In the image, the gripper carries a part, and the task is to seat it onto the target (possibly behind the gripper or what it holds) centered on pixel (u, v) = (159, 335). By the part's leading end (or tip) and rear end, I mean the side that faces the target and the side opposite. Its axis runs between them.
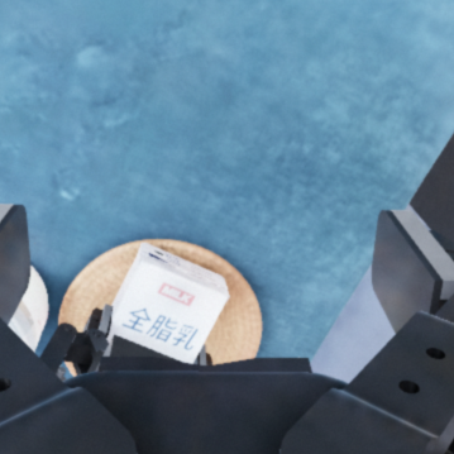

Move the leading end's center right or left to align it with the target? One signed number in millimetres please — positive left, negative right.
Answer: -7.3
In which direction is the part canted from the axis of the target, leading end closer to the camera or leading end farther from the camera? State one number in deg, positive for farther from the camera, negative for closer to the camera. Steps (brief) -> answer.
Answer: Leading end at [151, 321]
30 mm back along its center line: [151, 340]
If it were straight, that would be at [148, 345]
The difference has a component of 5.0 px closer to the camera
At about 1.23 px/mm, that's 5.0 / 1.23 = 4.1 mm
Its rear end leans asin(4.1 / 30) = 8° that way, so its leading end points farther from the camera
Answer: 8
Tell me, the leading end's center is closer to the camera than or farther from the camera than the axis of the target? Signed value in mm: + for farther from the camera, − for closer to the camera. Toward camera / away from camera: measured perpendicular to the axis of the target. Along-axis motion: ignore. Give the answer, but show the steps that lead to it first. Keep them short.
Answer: Leading end at [151, 321], target at [159, 335]
Gap along the axis ≈ 9.2 mm
Pushed straight on, it lands at [152, 314]
Its miss has a component of 20.4 px closer to the camera
Scale that way ≈ 1.14 px/mm
Offset = 20.4 / 1.14 = 17.9 mm
Answer: -17.9
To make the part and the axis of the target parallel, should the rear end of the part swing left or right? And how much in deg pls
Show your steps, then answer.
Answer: Leading end at [151, 321]
30 mm back along its center line: [151, 340]
If it were straight, that would be at [148, 345]
The difference has a component of 2.1 px right
At about 1.46 px/mm, that's 2.1 / 1.46 = 1.4 mm
Its rear end leans asin(1.4 / 30) = 3° that way, so its leading end points left
Answer: left, 3 degrees
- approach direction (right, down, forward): [-0.03, -0.34, 0.94]
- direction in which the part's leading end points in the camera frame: [-0.10, -0.22, 0.97]
